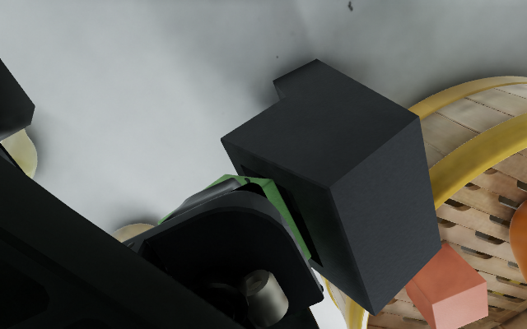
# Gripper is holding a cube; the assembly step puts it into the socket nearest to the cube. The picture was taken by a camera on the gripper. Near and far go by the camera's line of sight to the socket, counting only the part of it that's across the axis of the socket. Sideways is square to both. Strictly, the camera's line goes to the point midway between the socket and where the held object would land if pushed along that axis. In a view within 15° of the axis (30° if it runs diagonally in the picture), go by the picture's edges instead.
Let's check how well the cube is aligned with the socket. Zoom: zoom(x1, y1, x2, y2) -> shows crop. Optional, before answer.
zoom(140, 110, 330, 300)
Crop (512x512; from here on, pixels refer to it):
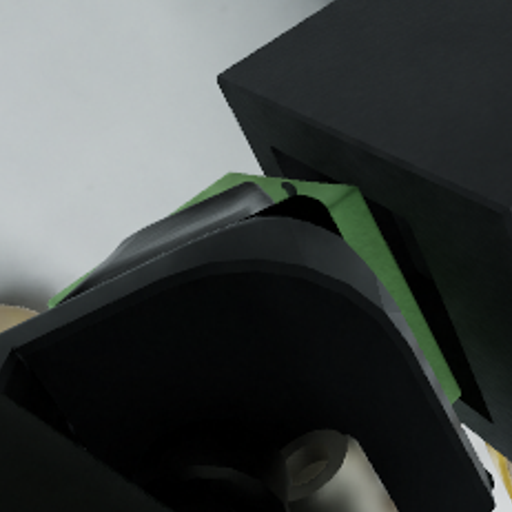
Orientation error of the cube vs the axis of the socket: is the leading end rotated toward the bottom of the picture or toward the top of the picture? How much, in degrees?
up, 3 degrees
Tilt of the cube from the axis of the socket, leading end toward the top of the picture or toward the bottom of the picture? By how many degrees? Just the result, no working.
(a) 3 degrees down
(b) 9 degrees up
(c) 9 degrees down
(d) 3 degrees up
d
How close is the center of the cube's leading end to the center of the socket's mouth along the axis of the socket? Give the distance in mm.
3.8 mm
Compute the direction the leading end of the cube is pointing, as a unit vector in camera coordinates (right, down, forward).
[0.70, -0.54, 0.46]
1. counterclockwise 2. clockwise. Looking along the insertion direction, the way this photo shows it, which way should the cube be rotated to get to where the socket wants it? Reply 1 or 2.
2
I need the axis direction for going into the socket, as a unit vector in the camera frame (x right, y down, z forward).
[0.78, -0.54, 0.32]
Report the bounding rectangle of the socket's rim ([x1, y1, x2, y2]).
[266, 143, 497, 428]
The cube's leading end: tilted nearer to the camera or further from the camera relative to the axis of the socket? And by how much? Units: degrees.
further, 8 degrees
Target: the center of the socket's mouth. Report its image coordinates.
[376, 279]
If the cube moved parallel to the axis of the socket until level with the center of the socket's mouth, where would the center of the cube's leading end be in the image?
[361, 259]
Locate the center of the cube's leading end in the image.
[341, 274]
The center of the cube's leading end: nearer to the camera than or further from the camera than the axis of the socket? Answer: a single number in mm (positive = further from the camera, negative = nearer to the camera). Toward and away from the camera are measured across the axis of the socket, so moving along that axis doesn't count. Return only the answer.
0.1
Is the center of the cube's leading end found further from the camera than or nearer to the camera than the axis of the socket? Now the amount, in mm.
further, 0.1 mm
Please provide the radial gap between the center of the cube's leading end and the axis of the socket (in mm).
3.6 mm
